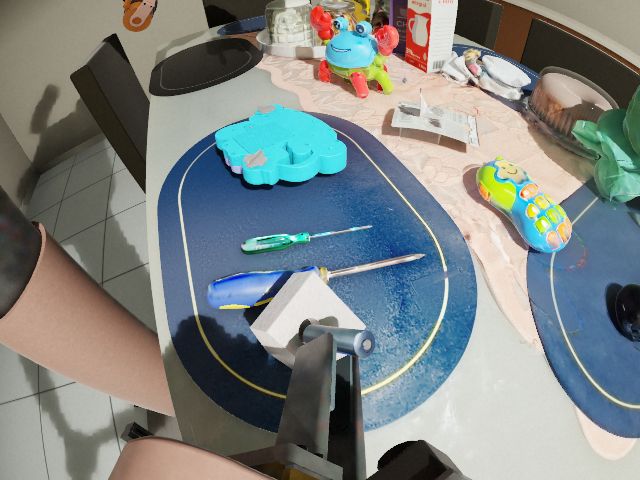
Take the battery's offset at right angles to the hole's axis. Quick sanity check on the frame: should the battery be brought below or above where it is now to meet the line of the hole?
Above
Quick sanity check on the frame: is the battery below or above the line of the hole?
Below
